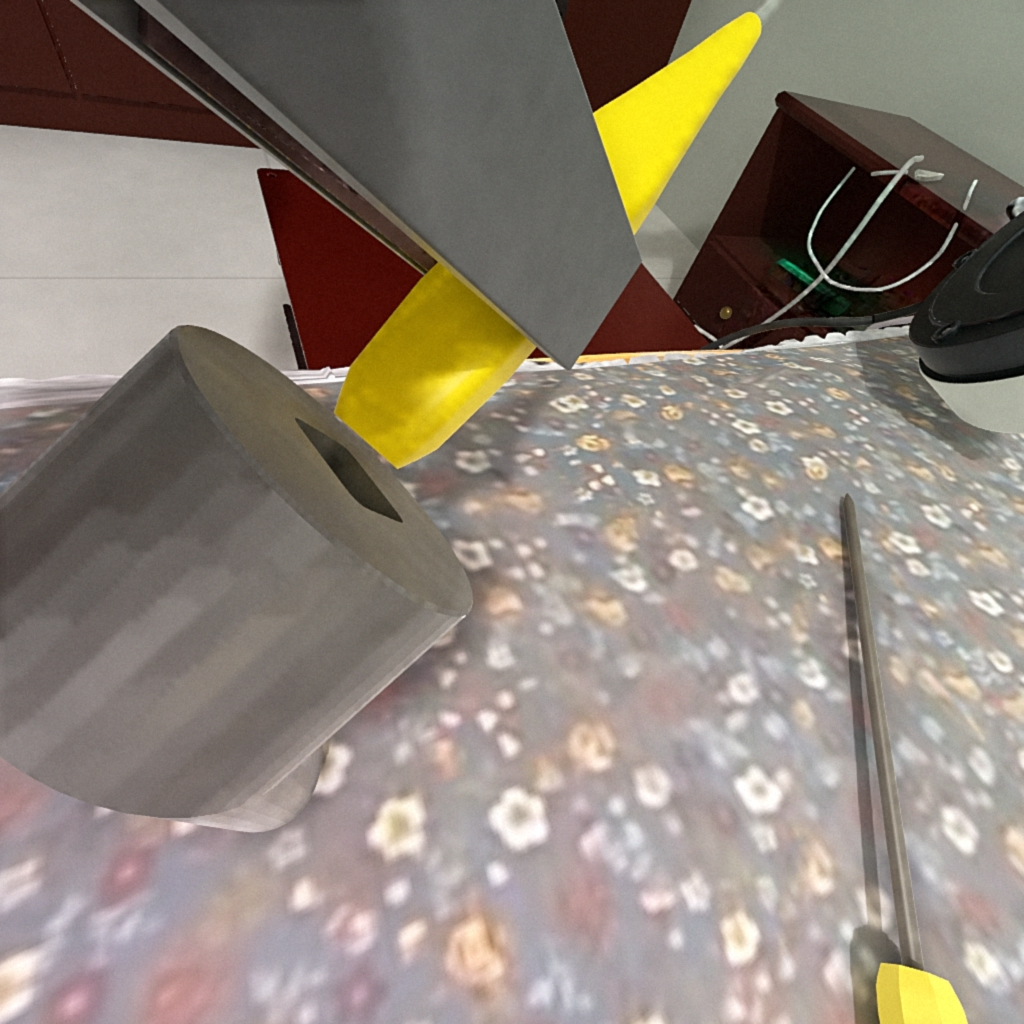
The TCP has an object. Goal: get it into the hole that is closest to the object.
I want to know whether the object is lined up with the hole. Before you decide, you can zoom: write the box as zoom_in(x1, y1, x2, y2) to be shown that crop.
zoom_in(190, 250, 590, 650)
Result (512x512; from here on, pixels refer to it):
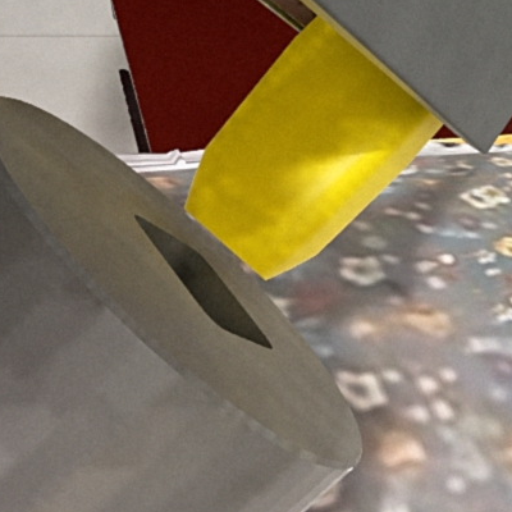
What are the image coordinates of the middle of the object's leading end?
(225, 245)
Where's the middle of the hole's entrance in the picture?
(206, 284)
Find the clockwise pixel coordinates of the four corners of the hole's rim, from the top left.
(126, 208), (200, 252), (278, 353), (214, 326)
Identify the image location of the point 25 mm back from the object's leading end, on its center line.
(357, 103)
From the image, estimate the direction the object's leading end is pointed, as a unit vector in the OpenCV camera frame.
[-0.66, 0.75, -0.09]
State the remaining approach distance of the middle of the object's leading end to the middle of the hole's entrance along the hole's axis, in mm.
5.0 mm
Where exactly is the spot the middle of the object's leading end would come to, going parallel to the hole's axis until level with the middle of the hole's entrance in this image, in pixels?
(196, 272)
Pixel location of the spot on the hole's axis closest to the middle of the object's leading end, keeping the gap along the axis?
(236, 257)
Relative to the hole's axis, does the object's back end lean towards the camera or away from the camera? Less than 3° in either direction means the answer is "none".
away
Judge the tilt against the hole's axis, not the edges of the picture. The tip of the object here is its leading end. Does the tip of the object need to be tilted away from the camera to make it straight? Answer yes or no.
yes
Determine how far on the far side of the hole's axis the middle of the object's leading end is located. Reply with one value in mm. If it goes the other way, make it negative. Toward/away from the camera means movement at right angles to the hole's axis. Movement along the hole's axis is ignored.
0.9
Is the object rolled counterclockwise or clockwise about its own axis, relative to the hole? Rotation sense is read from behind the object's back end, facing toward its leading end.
counterclockwise
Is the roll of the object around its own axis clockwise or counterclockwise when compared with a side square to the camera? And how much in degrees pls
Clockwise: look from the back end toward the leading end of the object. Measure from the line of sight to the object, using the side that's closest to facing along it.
clockwise, 19°
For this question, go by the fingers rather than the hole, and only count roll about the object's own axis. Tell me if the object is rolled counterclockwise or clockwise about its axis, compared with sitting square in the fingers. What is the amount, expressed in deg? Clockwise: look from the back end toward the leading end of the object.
counterclockwise, 20°
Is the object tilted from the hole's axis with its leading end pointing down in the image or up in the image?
down
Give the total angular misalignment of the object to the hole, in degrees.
10°
